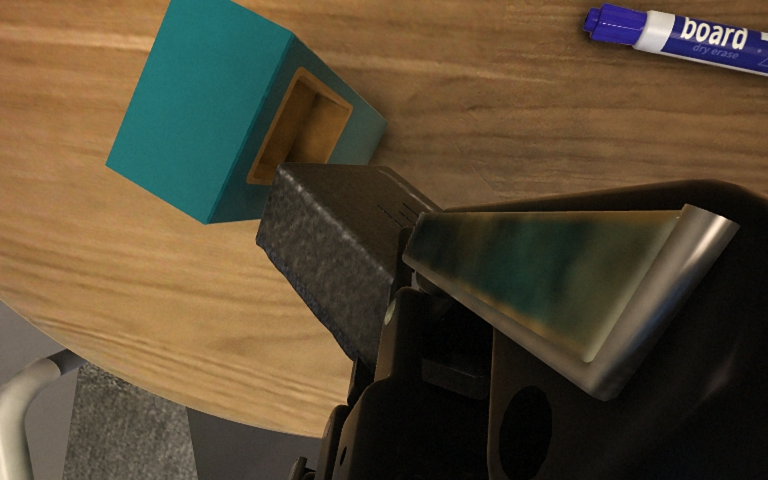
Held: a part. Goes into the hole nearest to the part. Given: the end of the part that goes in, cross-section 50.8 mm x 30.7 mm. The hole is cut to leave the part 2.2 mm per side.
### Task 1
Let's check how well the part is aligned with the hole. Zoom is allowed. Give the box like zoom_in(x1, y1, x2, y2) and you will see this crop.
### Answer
zoom_in(180, 0, 510, 330)
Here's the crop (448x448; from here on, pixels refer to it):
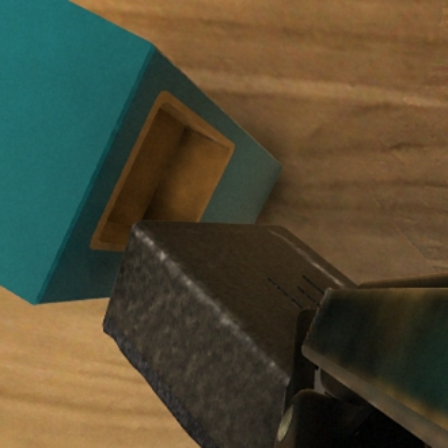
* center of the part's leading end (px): (195, 269)
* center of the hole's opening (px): (173, 189)
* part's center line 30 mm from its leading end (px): (266, 338)
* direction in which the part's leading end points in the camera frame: [-0.63, -0.59, 0.51]
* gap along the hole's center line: 16 mm
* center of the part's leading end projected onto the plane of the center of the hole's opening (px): (143, 240)
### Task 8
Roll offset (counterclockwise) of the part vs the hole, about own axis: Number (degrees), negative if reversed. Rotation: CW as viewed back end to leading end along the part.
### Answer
18
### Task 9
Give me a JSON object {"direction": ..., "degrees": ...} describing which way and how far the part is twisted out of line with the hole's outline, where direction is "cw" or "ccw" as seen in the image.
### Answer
{"direction": "ccw", "degrees": 18}
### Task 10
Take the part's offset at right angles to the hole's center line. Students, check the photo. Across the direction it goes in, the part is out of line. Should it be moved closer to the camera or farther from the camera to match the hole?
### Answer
Farther
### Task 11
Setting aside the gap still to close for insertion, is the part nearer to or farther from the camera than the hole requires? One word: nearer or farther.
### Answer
nearer
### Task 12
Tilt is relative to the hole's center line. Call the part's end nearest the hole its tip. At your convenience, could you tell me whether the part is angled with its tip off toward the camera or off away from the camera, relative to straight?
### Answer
Away
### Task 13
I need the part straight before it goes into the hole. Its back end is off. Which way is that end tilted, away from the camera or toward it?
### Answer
Toward the camera.
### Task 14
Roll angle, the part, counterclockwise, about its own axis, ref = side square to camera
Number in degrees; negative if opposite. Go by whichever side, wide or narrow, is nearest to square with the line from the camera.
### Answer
34
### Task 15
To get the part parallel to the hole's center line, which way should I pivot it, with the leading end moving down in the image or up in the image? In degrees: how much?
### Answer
down, 10°
